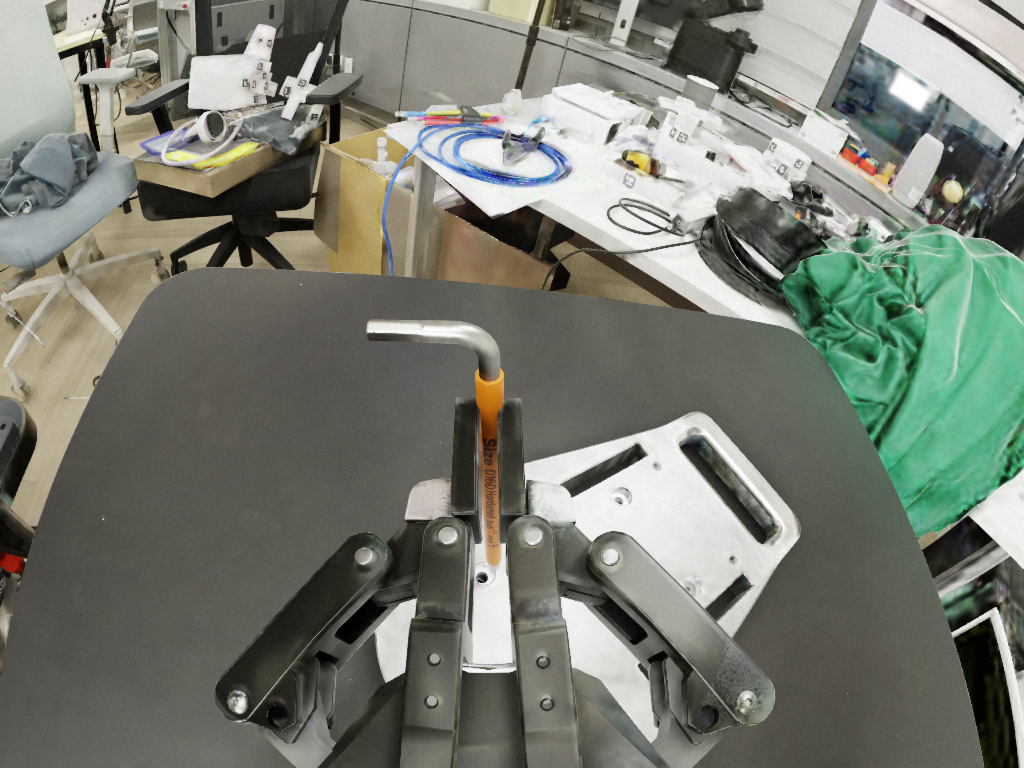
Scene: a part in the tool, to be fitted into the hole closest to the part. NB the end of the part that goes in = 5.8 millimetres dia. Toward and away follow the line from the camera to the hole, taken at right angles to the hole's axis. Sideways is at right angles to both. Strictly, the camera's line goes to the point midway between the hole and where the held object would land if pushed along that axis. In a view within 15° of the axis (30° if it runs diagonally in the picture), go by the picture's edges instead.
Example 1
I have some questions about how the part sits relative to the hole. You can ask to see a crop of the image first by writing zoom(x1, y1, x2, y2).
zoom(430, 520, 530, 620)
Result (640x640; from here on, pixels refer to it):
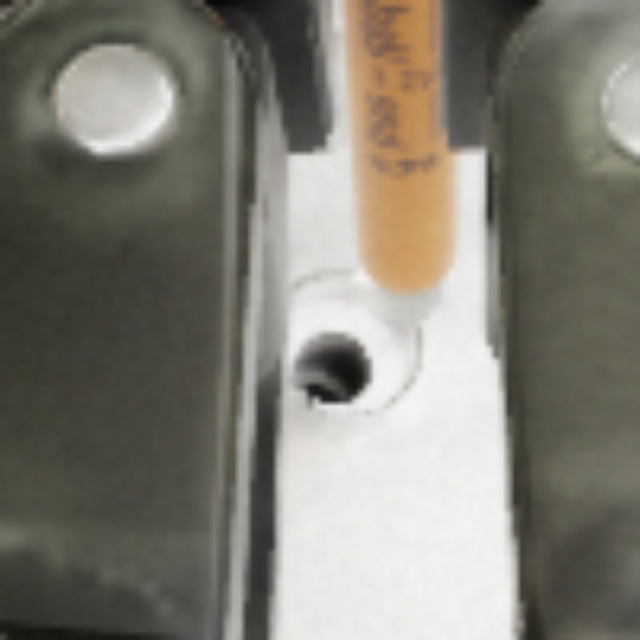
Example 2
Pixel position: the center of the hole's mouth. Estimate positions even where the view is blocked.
(345, 342)
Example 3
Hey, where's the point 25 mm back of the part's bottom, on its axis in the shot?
(404, 178)
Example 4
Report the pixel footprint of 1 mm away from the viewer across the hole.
11.3
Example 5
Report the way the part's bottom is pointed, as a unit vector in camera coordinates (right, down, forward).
[-0.02, 0.67, 0.74]
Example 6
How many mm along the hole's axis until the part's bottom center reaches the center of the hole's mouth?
9.3 mm
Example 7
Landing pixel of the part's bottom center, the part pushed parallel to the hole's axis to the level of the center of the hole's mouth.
(390, 339)
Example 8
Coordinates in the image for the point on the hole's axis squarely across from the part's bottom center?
(362, 304)
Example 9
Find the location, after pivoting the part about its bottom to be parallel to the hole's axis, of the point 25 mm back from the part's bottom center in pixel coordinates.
(466, 183)
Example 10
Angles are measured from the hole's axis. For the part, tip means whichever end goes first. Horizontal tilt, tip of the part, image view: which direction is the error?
Right
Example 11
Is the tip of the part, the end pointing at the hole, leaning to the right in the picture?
Yes
